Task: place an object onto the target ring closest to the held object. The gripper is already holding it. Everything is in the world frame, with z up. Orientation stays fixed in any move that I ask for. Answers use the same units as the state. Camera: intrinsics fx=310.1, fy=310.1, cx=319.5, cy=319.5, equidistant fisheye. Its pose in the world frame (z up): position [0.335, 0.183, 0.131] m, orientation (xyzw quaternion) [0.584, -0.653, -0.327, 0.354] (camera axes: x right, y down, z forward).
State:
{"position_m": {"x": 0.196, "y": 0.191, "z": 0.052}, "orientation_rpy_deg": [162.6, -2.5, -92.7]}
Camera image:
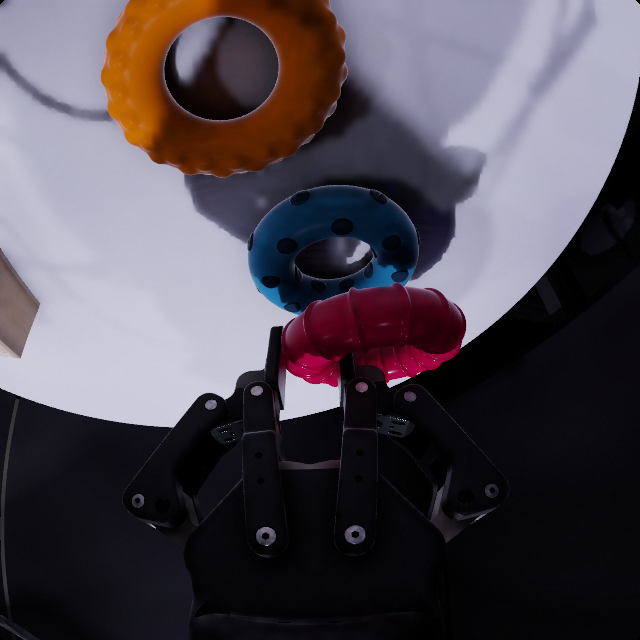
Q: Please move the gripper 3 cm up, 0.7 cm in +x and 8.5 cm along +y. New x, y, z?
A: {"x": 0.203, "y": 0.276, "z": 0.082}
